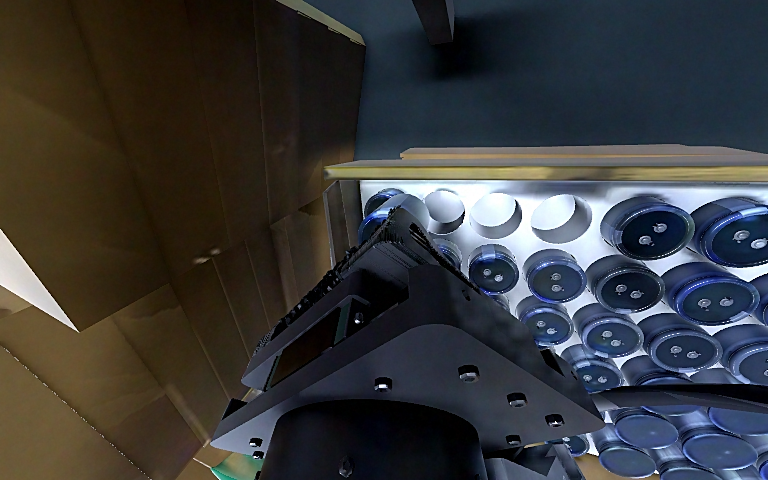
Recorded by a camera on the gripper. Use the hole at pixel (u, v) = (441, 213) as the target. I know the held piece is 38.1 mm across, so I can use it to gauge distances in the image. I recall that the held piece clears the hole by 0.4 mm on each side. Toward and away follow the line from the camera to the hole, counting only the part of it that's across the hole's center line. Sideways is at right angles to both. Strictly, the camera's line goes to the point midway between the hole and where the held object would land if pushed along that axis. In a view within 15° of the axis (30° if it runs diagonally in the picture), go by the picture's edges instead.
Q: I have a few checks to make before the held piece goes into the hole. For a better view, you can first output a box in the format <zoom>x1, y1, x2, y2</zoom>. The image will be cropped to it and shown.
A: <zoom>340, 120, 520, 300</zoom>
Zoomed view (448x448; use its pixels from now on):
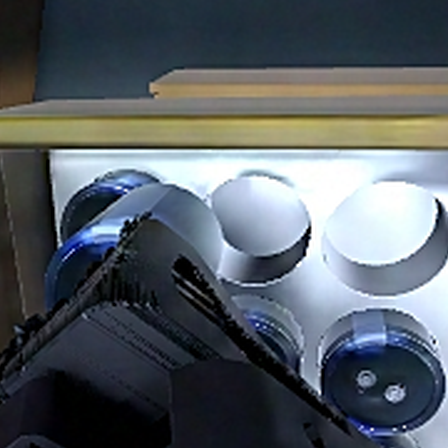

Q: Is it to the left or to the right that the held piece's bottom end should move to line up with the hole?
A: Right

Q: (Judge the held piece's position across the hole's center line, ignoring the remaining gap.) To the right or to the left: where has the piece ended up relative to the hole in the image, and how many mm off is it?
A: To the left, 24 mm
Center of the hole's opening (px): (251,232)
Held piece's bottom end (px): (162,243)
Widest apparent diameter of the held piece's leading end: 122 px
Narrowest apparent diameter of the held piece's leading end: 114 px
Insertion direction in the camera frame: [0.31, -0.37, 0.87]
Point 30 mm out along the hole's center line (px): (241,259)

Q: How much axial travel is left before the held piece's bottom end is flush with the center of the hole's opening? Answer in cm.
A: Can't tell exactly from this far: about 2.2 to 4.5 cm. A closer look would help.
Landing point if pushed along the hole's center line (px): (183,216)
